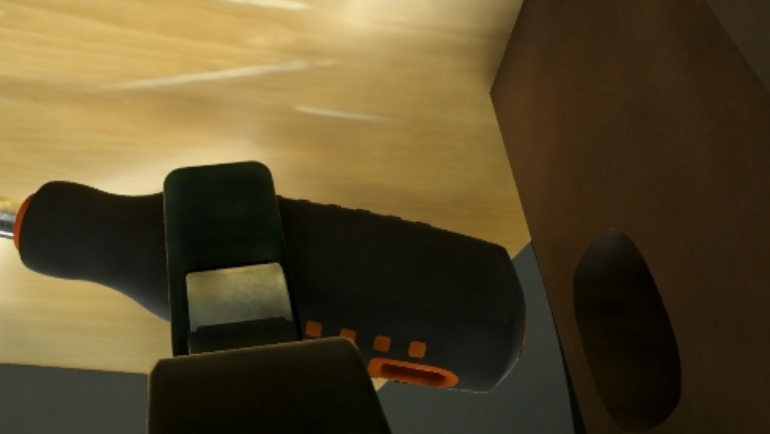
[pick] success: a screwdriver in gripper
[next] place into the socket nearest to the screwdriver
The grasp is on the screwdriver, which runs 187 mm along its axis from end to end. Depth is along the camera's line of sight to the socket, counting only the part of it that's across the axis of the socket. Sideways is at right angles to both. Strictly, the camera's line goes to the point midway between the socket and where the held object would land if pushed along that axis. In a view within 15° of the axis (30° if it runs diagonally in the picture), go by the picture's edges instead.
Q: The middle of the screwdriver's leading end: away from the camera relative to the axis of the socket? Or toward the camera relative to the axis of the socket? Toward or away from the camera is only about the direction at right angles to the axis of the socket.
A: Away
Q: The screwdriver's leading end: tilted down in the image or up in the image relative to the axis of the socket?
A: Down
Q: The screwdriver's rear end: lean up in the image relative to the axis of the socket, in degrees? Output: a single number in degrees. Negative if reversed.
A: 11
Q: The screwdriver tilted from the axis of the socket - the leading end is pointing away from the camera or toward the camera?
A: Toward
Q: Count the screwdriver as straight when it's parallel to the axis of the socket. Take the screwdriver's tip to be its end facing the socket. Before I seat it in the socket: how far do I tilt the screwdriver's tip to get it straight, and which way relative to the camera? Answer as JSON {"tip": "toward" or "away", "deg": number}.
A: {"tip": "away", "deg": 2}
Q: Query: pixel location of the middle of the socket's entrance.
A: [618, 328]
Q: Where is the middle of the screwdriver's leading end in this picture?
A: [521, 324]
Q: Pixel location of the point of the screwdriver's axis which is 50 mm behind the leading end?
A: [277, 273]
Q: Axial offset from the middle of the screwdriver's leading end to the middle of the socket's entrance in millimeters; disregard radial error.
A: 16.7 mm
